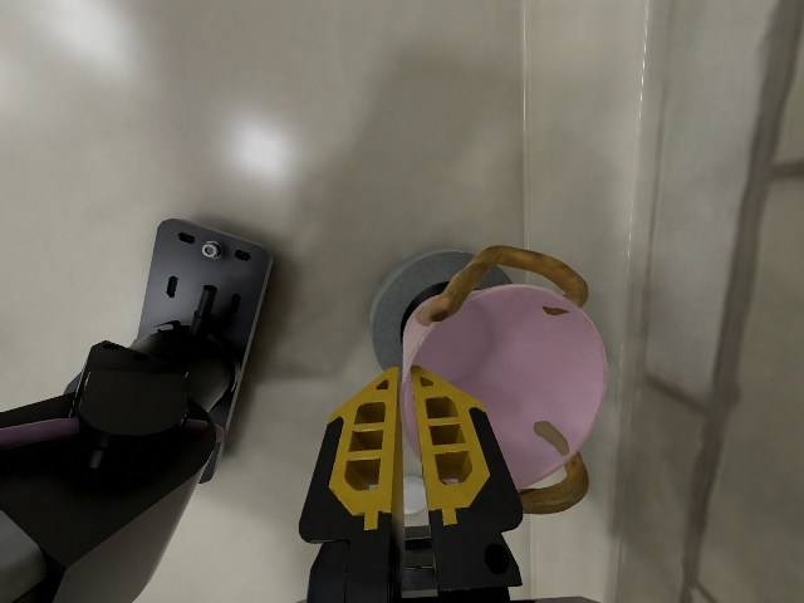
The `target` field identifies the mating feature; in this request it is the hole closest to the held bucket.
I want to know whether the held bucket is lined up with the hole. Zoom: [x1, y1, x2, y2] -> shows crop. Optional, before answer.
[340, 200, 570, 430]
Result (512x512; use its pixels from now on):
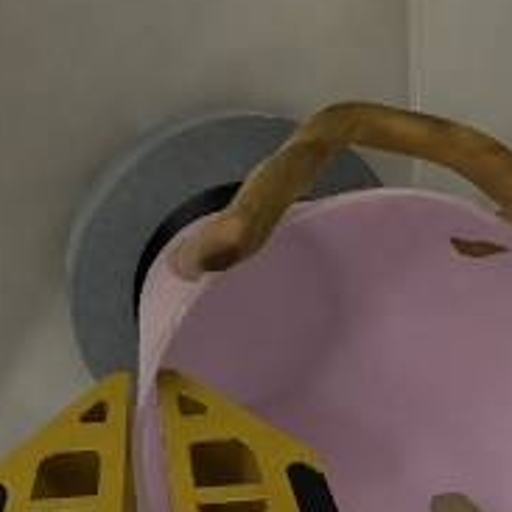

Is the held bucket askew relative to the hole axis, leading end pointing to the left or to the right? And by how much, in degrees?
Left, 1°

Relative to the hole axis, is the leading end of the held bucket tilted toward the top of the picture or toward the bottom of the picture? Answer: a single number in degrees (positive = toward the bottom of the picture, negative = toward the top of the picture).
5

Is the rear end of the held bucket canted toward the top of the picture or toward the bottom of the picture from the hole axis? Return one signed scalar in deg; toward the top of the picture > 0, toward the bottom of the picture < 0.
5

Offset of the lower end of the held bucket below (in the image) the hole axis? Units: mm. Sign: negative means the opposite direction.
4.2

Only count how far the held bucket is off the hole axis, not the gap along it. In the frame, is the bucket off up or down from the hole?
down

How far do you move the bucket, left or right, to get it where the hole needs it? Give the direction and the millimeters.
2.9 mm right

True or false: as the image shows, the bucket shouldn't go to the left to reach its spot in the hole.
True
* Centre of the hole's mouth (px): (243, 291)
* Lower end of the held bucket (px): (240, 309)
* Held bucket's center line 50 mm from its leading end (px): (298, 362)
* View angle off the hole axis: 26°
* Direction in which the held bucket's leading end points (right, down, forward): [-0.15, -0.16, 0.98]
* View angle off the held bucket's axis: 24°
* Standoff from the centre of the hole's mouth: 5.8 mm
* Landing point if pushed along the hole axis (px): (235, 303)
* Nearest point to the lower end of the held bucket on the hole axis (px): (249, 297)
